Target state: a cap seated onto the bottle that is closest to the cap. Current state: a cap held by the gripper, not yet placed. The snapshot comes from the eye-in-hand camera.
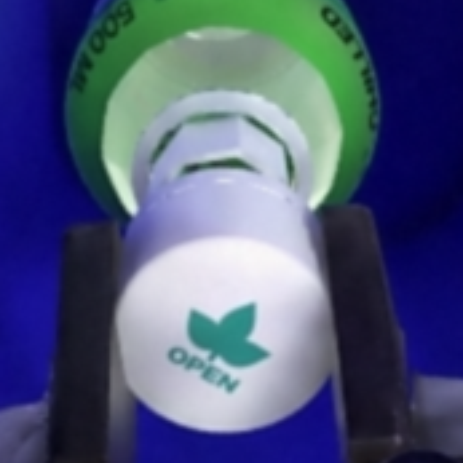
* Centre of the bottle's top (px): [221, 219]
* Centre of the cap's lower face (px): [224, 261]
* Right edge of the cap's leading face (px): [328, 261]
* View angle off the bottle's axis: 23 deg
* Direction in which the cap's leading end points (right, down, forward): [0.03, -0.43, 0.90]
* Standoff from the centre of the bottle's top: 20.2 mm
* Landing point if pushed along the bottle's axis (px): [223, 208]
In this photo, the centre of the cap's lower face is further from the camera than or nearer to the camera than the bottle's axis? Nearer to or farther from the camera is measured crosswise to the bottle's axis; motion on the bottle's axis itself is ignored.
Nearer
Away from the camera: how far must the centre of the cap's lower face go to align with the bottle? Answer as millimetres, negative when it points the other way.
1.9
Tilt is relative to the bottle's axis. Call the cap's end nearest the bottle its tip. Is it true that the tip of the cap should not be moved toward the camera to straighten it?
Yes
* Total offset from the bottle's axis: 1.9 mm
